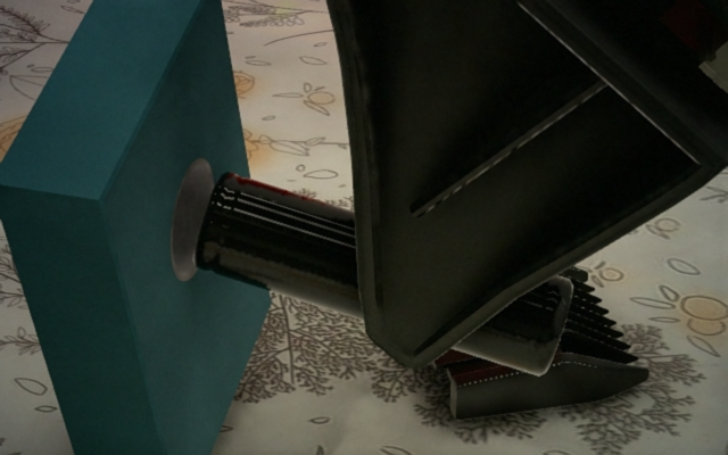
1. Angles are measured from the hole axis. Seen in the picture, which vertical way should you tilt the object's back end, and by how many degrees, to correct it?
Up, 9°
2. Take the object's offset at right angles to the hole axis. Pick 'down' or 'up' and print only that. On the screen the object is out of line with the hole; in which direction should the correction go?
down
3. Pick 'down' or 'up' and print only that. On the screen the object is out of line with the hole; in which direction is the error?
up
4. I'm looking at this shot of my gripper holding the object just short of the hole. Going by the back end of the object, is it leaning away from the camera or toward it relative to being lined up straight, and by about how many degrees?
Away from the camera, 13°
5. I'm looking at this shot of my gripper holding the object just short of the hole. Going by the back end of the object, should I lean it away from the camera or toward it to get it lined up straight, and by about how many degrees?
Toward the camera, 13°
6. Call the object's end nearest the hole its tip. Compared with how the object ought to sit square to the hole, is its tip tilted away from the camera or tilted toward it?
Toward it
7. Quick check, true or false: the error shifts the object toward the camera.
True
